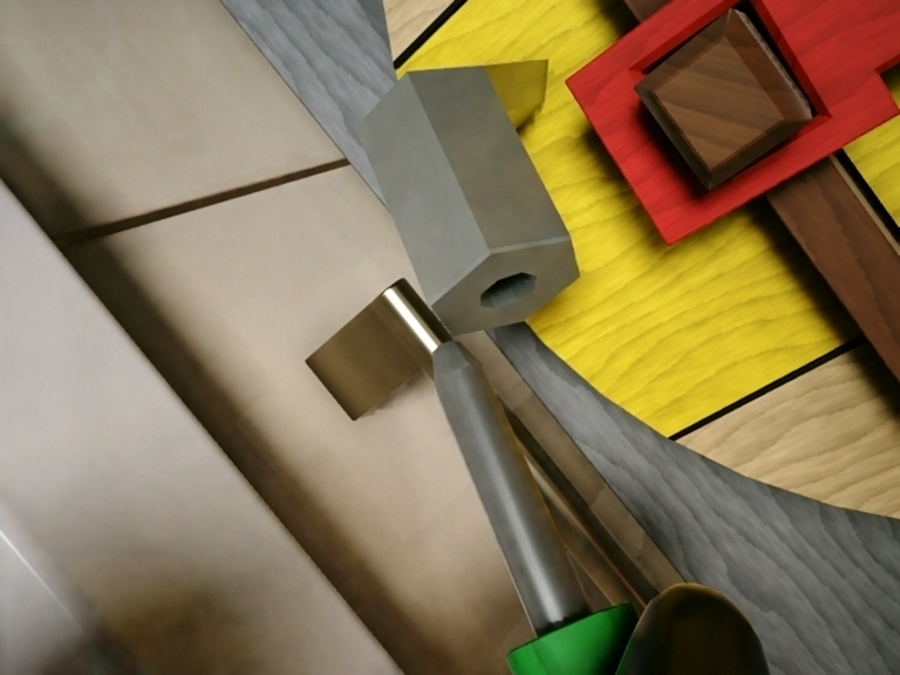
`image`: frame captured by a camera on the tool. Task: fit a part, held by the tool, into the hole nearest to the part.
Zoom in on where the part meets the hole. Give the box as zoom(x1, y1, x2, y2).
zoom(270, 240, 600, 570)
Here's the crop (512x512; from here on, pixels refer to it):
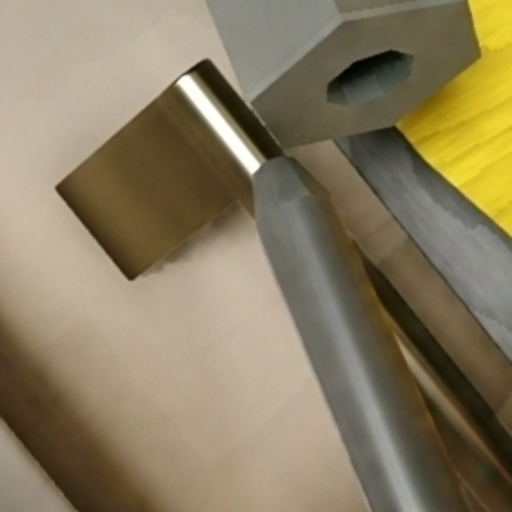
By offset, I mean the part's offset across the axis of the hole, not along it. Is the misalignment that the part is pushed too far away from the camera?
Yes
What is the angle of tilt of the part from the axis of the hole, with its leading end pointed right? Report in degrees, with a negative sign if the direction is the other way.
-1
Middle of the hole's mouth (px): (370, 79)
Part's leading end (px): (272, 166)
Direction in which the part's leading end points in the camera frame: [-0.36, -0.84, 0.41]
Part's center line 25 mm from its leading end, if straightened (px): (382, 436)
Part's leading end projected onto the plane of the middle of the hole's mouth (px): (264, 147)
